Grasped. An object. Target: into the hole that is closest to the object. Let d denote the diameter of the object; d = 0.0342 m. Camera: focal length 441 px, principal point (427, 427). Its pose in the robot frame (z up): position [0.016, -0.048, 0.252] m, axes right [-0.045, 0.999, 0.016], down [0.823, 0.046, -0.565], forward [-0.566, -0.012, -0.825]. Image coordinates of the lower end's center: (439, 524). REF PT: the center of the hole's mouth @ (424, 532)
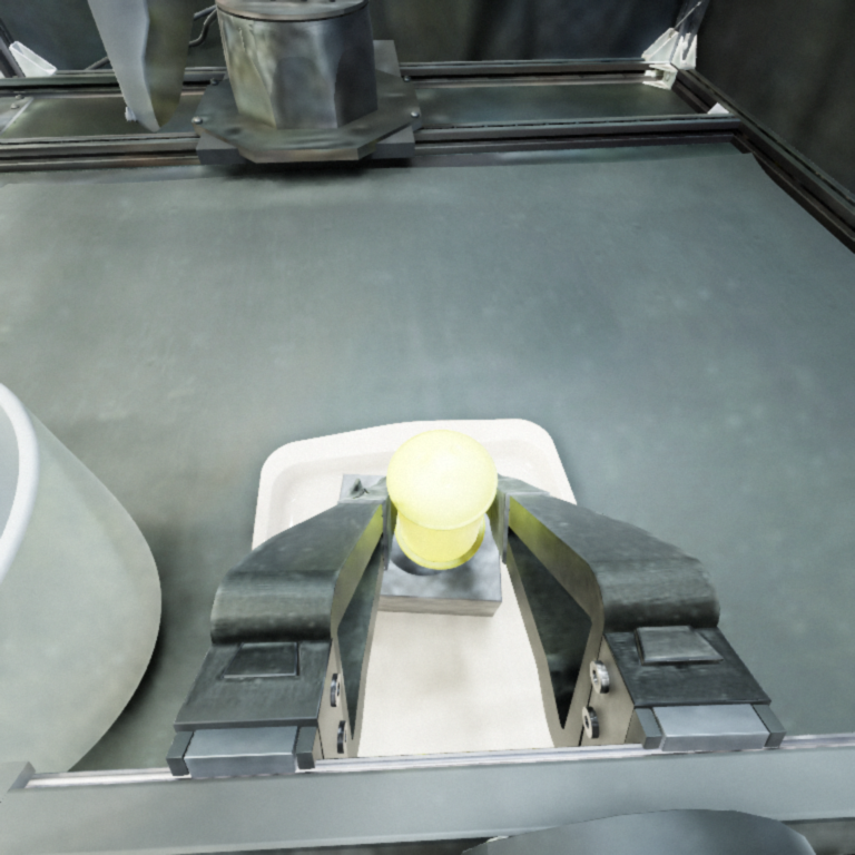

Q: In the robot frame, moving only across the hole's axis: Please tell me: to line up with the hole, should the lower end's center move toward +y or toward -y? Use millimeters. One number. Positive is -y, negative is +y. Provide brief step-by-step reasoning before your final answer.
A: Move to the right ≈ -5.6 mm, along [0.02, 1.00, 0.00]
Move further from the camera ≈ 1.8 mm, along [-1.00, 0.02, 0.00]
y: -5.6 × 1.0 + 1.8 × 0.02 = -5.6 mm
Answer: 5.6

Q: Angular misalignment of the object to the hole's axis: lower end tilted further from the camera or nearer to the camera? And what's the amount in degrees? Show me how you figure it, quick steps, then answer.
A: If it were straight, the object would be seen about 22° from end-on
It's seen about 20° from end-on
Its top leans 22 - 20 = 2° nearer to the camera, so its lower end points further from the camera
Answer: further, 2°

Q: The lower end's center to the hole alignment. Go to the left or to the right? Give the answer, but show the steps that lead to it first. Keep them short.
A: Lower end at (439, 524), hole at (424, 532)
Gap along the axis ≈ 14.2 mm
Pushed straight in, it lands at (438, 537)
Its miss has a component of 13.9 px to the right
Scale that way ≈ 2.46 px/mm
Offset = 13.9 / 2.46 = 5.7 mm
Answer: left

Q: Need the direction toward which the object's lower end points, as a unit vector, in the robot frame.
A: [-0.04, 0.02, -1.00]

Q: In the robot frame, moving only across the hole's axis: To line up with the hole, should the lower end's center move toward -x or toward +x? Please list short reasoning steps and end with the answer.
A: Move to the right ≈ -5.6 mm, along [0.02, 1.00, 0.00]
Move further from the camera ≈ 1.8 mm, along [-1.00, 0.02, 0.00]
x: -5.6 × 0.02 + 1.8 × -1.0 = -1.9 mm
Answer: -x

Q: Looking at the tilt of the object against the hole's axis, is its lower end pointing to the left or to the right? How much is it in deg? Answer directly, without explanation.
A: right, 1°

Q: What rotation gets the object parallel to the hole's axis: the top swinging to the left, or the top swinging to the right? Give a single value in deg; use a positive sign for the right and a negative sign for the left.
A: 1

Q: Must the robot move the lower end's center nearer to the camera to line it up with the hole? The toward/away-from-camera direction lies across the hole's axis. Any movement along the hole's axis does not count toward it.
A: no

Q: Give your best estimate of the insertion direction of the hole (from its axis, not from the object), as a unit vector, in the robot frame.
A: [0.00, 0.00, -1.00]

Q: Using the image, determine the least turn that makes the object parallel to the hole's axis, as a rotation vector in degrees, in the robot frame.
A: [-1, -2, 0]
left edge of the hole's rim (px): (381, 529)
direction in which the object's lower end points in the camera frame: [0.00, 0.53, 0.85]
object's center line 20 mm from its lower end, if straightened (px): (441, 501)
